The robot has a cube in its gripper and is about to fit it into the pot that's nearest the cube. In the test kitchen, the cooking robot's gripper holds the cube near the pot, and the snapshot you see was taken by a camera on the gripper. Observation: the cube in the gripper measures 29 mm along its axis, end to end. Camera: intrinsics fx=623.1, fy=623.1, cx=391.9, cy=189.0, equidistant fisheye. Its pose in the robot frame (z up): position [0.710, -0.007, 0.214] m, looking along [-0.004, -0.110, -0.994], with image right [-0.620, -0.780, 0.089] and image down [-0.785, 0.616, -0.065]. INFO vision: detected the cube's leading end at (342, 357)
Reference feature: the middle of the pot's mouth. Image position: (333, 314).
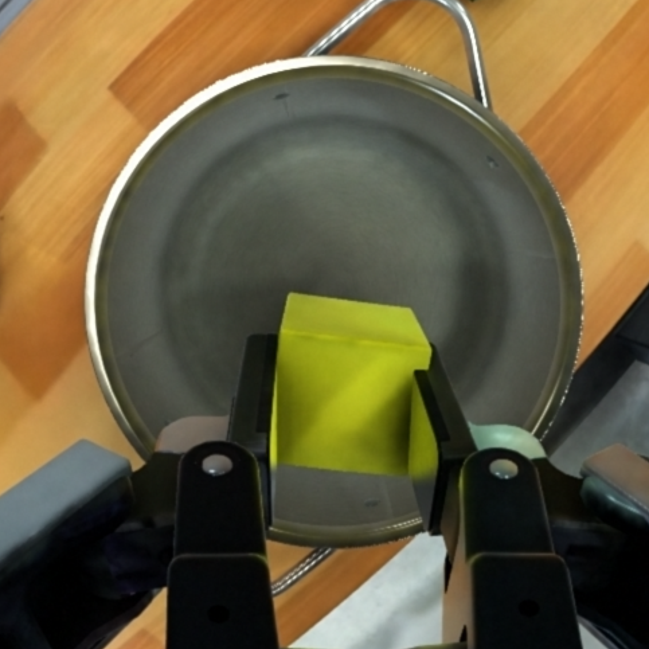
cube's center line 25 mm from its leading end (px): (346, 399)

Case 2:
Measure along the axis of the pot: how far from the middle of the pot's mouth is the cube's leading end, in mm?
Can't tell exactly when looking along the axis: about 0 to 15 mm. A side view would settle it.
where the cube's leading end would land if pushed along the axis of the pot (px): (341, 353)

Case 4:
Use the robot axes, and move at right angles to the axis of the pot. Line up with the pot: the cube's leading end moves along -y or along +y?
-y

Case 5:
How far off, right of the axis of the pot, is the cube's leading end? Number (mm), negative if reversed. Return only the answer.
+2.0

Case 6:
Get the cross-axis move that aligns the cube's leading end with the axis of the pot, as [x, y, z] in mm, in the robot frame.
[8.8, -4.5, 0.0]

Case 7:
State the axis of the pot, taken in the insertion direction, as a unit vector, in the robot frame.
[0.00, 0.00, -1.00]

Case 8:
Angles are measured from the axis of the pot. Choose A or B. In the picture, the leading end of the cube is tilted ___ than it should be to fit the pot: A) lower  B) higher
B

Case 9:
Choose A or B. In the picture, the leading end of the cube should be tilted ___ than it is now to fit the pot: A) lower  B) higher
A

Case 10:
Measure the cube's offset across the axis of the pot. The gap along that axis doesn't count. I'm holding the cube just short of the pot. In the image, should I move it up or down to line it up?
up

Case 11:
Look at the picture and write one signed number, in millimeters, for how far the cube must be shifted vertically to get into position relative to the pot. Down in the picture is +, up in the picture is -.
-9.7 mm

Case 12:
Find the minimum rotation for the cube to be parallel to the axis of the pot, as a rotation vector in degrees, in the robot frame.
[4, 7, 0]

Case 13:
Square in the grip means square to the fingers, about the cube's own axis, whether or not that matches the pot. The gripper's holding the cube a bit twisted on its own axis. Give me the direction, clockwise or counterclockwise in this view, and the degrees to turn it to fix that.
Counterclockwise, 6°

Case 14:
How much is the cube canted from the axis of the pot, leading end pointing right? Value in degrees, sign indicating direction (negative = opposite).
-1

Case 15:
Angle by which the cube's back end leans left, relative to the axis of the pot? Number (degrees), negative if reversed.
-1
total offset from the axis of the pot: 9.9 mm
